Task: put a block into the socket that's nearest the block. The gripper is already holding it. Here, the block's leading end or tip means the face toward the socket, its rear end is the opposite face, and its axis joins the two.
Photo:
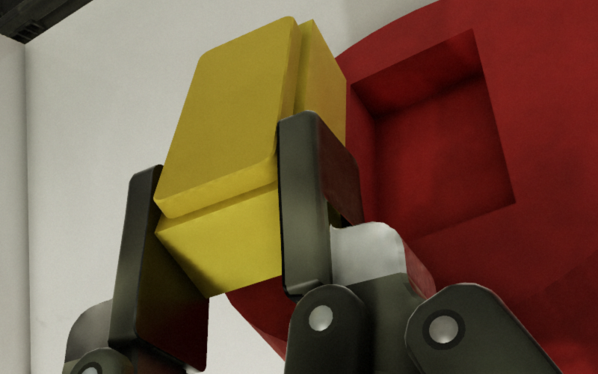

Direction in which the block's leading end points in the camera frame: [0.47, 0.75, 0.47]
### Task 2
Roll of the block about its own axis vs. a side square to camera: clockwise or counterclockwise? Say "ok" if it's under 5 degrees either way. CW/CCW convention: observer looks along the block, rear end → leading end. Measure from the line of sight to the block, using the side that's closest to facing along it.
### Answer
Clockwise
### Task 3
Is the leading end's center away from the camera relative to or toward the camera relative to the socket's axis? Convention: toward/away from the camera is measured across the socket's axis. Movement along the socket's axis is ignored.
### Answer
Toward
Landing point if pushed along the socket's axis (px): (312, 216)
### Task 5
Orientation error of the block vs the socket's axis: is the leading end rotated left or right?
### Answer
Left
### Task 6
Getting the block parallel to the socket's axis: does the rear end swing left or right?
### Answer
Left
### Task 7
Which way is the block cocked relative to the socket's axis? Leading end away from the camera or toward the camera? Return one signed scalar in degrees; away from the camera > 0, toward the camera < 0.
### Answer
0
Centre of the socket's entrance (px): (417, 132)
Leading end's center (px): (281, 177)
